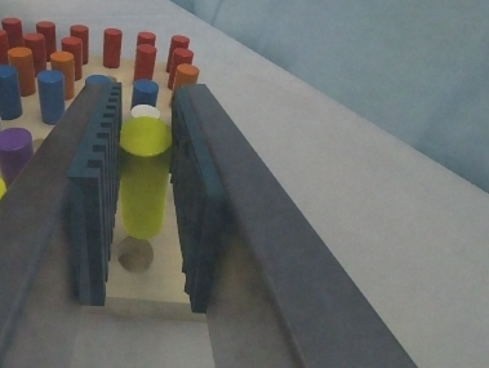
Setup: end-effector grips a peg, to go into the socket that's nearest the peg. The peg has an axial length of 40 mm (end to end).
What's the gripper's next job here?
Swing the peg's top 5 deg right and 6 deg farther from the camera, pivoting on its leading end. Then slide it straight in.
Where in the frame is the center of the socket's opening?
[135, 252]
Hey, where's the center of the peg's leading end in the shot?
[142, 219]
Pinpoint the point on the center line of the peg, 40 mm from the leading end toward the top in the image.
[145, 134]
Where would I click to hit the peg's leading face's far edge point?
[145, 200]
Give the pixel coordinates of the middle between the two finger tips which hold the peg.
[144, 126]
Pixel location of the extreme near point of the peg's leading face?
[138, 239]
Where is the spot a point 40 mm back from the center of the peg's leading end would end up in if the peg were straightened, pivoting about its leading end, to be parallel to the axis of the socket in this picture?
[160, 127]
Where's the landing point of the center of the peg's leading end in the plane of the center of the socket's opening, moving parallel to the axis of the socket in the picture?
[136, 252]
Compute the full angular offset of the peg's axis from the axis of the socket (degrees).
7 deg
